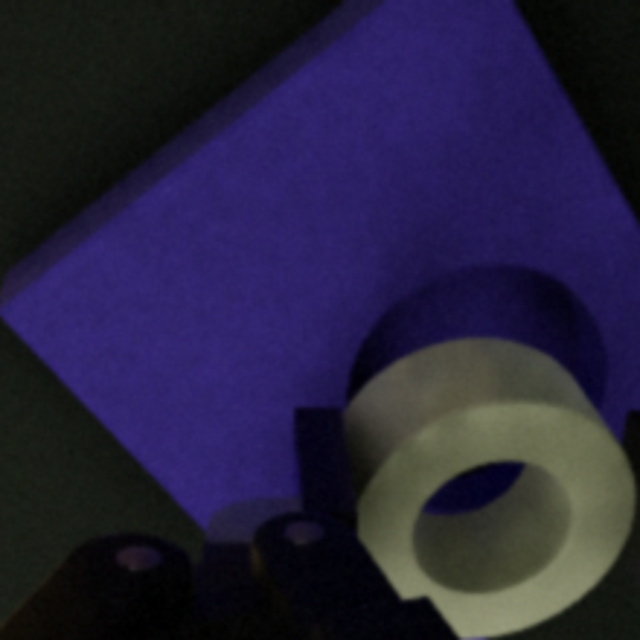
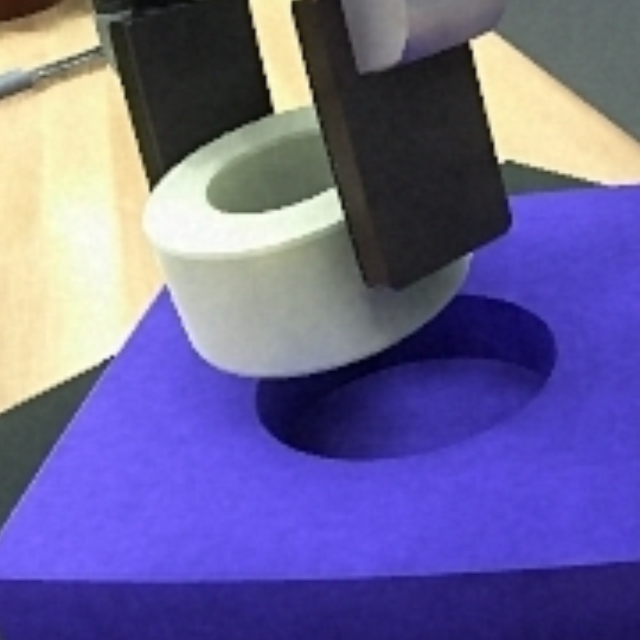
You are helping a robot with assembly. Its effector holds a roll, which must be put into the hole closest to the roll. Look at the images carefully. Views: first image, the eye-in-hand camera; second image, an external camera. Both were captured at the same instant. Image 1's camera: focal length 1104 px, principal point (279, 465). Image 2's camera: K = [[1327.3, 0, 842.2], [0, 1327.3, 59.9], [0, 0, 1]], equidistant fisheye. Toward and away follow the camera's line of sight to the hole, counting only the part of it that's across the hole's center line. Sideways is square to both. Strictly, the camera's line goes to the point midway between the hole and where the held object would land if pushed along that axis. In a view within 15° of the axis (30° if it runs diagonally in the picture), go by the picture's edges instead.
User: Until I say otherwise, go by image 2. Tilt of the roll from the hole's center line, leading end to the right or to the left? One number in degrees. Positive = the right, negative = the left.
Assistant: 5.7
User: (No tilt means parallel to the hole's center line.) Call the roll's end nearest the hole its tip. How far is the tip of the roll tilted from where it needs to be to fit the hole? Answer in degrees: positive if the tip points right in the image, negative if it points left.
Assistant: +5.7°
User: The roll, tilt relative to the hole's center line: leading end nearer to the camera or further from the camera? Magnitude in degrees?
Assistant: 3.1° further
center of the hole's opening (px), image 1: (478, 393)
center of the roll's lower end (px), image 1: (458, 456)
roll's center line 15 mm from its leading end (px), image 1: (484, 511)
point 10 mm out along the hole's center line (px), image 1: (496, 418)
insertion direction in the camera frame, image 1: [-0.15, -0.46, 0.87]
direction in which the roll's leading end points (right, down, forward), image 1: [-0.13, -0.56, 0.82]
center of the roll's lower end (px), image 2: (329, 288)
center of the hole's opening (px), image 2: (404, 369)
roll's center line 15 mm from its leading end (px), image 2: (297, 198)
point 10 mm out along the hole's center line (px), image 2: (389, 310)
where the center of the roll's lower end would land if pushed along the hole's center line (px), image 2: (350, 370)
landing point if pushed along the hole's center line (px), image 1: (435, 419)
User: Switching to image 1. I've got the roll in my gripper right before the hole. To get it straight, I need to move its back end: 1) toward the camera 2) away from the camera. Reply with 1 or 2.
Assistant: 1
